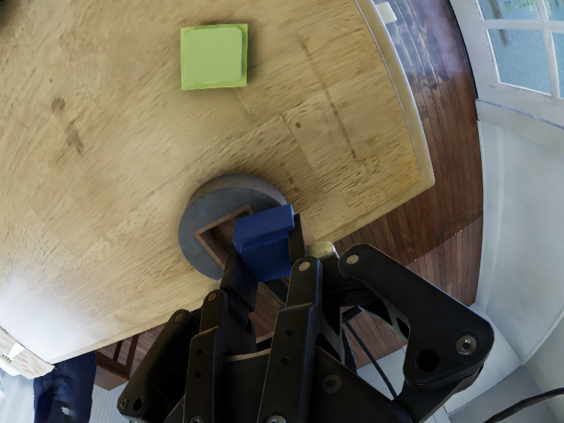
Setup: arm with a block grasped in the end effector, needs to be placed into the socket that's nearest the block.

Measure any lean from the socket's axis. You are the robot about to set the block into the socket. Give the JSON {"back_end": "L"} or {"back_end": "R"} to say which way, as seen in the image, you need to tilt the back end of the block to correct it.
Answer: {"back_end": "R"}
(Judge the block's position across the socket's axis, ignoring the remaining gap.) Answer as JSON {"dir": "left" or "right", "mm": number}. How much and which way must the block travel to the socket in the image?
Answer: {"dir": "left", "mm": 21}
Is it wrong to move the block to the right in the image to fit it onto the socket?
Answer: Yes
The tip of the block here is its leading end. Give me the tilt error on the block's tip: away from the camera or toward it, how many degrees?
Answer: Toward the camera, 5°
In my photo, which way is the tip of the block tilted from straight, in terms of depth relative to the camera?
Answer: Toward the camera
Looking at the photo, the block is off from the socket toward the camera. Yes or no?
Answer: Yes
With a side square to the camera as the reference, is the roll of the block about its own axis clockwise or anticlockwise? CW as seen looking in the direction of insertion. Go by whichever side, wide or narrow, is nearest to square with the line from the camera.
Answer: anticlockwise
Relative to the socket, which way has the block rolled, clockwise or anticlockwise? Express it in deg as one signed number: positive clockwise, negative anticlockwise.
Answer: 8
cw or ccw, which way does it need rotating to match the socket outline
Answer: ccw
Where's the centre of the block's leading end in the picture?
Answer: (272, 232)
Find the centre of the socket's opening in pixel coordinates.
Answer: (236, 242)
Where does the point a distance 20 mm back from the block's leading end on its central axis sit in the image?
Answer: (272, 257)
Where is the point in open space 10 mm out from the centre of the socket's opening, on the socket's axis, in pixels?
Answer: (236, 252)
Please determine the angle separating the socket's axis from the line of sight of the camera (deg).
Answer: 36°
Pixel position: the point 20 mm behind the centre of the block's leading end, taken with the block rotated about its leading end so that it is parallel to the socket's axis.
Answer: (275, 254)
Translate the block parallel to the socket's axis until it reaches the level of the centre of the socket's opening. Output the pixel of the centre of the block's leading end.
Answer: (271, 227)
